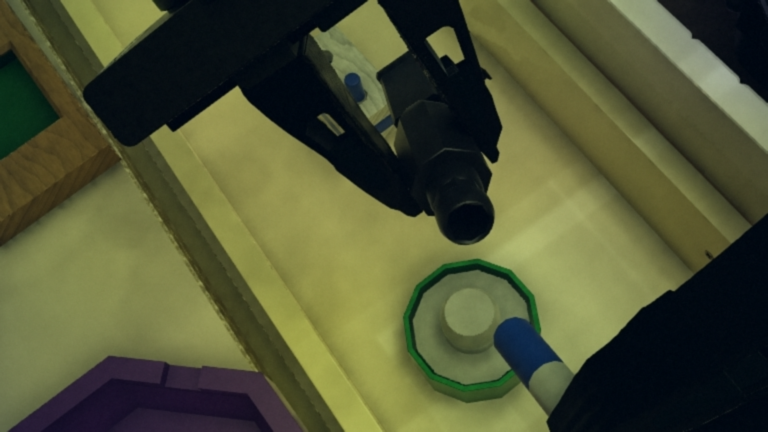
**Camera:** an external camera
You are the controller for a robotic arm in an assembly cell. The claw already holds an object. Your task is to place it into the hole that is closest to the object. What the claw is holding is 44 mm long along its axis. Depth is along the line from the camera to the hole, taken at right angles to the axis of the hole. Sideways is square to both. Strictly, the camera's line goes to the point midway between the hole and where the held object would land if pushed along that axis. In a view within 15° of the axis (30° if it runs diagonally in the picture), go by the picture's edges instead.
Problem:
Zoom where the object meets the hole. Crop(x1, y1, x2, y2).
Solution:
crop(410, 162, 680, 432)
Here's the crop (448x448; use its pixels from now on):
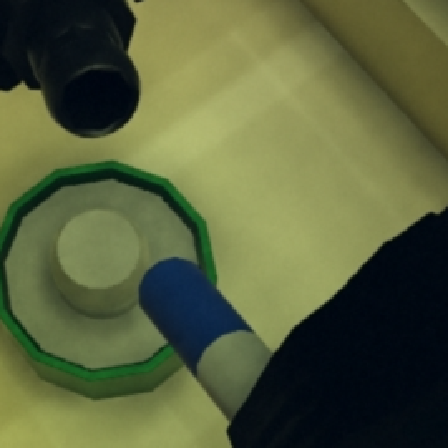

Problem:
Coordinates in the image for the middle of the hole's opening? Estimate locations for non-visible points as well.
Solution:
(97, 102)

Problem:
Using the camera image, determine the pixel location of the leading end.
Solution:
(166, 283)

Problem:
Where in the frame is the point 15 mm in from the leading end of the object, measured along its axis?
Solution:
(223, 352)

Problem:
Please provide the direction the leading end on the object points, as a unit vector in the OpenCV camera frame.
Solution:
[-0.32, -0.43, 0.85]

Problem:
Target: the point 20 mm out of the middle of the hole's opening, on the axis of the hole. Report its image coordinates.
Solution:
(132, 183)

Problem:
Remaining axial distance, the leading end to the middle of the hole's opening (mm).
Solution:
35 mm

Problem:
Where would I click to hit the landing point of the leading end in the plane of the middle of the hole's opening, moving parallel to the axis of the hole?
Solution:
(101, 130)

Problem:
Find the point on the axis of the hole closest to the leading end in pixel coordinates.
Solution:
(163, 253)

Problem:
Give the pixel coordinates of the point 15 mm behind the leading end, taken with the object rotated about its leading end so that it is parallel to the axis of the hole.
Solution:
(201, 365)

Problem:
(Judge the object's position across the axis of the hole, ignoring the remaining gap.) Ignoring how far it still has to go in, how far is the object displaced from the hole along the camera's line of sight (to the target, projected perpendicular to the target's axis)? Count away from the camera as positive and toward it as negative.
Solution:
+5 mm

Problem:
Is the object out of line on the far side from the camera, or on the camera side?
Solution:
On the far side from the camera, 5 mm.

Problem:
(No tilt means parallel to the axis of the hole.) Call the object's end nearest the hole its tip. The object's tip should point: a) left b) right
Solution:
b
